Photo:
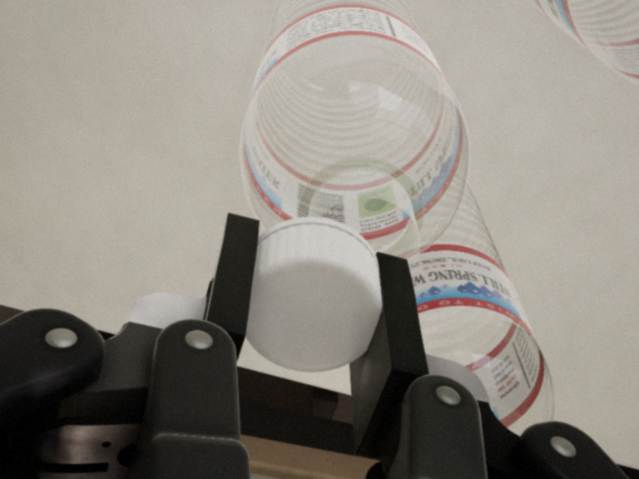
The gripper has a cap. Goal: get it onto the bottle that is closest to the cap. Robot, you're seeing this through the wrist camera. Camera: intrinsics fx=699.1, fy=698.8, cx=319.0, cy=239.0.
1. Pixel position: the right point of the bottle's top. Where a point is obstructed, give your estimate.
[424, 214]

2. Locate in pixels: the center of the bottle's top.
[360, 217]

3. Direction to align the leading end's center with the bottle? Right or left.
right

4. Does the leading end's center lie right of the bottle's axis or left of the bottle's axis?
left

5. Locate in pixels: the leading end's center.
[311, 276]

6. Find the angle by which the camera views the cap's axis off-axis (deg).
34°

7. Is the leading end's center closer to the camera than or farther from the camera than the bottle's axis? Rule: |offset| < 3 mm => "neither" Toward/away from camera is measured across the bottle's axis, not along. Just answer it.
neither

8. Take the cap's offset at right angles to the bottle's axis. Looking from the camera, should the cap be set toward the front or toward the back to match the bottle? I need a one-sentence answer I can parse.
It should be set toward the front.

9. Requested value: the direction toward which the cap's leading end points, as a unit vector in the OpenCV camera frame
[0.00, -0.51, 0.86]

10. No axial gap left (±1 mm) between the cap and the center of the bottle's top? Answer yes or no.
no

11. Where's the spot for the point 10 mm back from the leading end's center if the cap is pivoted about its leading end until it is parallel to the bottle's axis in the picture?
[310, 304]
